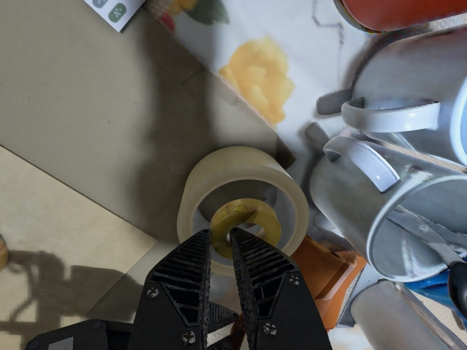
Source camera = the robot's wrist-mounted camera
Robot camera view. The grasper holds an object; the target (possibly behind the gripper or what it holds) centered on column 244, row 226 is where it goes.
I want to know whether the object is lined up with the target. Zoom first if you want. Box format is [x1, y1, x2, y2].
[150, 110, 360, 320]
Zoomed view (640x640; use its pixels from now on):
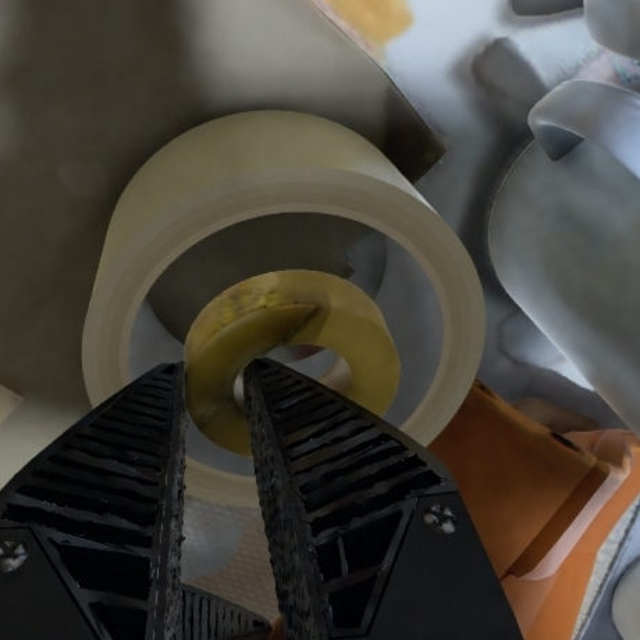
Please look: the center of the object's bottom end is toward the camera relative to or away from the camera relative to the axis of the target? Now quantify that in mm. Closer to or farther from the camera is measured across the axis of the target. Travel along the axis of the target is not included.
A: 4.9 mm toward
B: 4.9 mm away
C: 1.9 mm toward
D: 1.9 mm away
A
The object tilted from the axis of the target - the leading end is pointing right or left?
right
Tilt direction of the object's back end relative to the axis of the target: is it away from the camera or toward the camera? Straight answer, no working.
away
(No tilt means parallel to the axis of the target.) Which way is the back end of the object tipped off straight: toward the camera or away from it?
The back end is tipped away from the camera.
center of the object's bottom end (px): (285, 350)
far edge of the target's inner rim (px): (318, 472)
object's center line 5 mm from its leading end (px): (289, 366)
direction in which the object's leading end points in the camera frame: [-0.10, -0.51, 0.85]
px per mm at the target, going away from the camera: 3.4
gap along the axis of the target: 3.8 mm
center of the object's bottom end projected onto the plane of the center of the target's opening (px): (283, 340)
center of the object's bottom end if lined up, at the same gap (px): (291, 366)
